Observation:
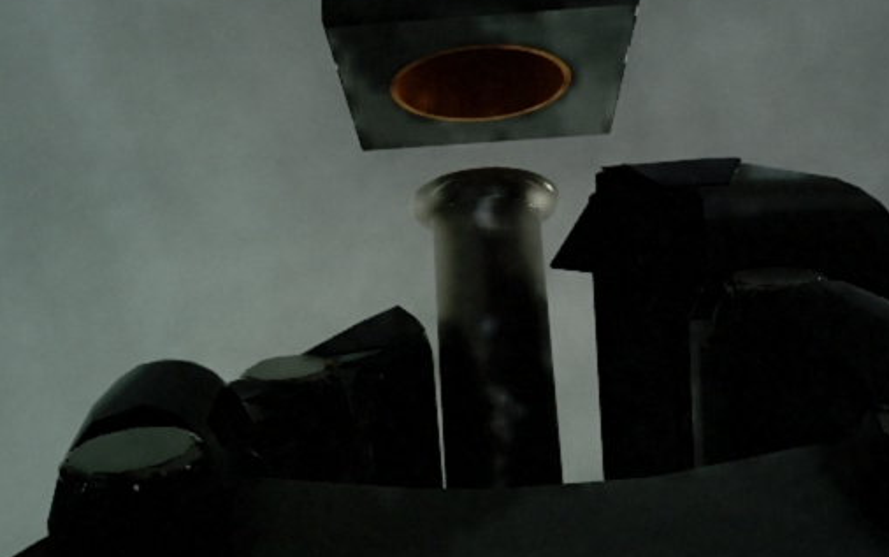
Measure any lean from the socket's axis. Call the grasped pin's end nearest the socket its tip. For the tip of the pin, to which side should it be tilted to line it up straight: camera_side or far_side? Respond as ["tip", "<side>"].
["tip", "camera_side"]

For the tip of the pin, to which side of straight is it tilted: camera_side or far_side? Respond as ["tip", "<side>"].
["tip", "far_side"]

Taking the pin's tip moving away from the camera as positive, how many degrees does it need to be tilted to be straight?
-4°

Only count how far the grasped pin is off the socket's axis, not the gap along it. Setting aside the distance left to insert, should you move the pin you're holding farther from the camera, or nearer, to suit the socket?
Nearer

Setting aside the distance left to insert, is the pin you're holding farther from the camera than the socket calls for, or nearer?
Farther

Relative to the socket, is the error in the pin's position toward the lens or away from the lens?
Away from the lens
